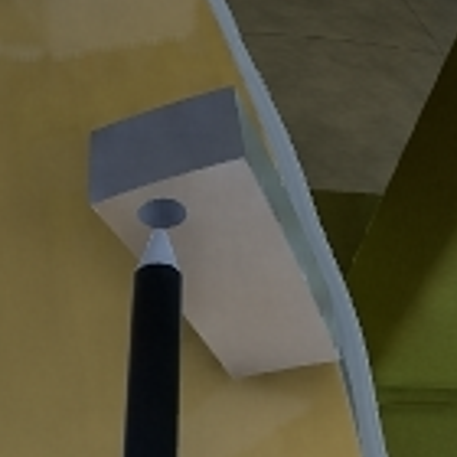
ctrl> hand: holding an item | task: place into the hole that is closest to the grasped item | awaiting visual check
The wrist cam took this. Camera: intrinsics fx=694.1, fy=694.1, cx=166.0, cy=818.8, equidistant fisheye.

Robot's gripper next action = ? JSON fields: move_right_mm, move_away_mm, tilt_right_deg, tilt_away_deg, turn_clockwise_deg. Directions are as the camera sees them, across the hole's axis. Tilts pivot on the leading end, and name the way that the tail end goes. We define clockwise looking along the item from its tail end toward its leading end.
{"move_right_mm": 0.6, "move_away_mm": 3.2, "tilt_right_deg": 4, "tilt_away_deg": 0, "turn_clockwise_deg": 0}
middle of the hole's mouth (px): [162, 213]
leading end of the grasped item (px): [160, 229]
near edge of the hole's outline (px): [161, 198]
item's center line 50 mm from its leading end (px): [151, 437]
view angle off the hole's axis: 45 degrees
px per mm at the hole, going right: 5.0
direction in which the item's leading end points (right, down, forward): [0.03, -1.00, -0.09]
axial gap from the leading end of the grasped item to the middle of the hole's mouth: 7.8 mm
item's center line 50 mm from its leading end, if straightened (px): [171, 437]
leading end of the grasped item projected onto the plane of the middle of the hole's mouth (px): [158, 204]
